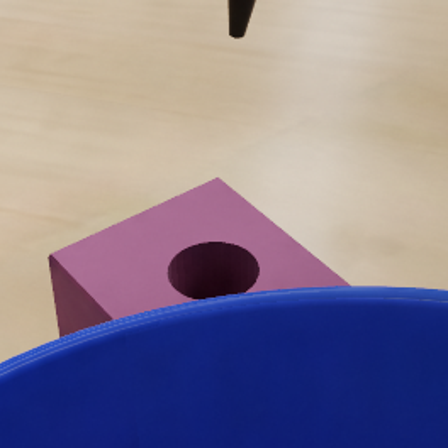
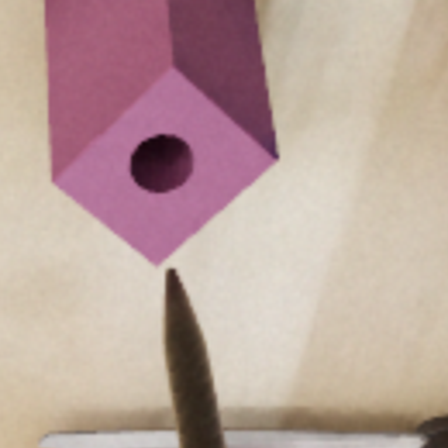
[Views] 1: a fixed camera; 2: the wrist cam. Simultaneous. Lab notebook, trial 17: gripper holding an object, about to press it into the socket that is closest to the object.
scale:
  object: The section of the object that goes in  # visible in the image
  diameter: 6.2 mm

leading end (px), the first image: (237, 33)
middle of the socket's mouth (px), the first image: (213, 270)
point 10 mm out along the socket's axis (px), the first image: (211, 202)
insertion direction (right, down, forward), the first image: [0.15, 0.70, 0.70]
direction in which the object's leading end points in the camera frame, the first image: [0.04, 0.66, 0.75]
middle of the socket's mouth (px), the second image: (161, 164)
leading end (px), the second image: (171, 271)
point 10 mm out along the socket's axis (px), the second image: (165, 202)
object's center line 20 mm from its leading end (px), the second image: (184, 345)
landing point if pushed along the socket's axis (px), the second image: (159, 147)
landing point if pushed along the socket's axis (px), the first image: (239, 270)
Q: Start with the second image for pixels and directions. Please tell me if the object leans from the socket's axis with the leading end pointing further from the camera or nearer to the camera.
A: further
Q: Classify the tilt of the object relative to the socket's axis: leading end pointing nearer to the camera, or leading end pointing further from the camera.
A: further
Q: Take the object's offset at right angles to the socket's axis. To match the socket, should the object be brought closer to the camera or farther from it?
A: Farther
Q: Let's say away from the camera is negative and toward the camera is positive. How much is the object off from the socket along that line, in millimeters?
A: +3 mm
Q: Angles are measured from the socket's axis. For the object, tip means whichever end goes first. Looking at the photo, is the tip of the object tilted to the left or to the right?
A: To the left.
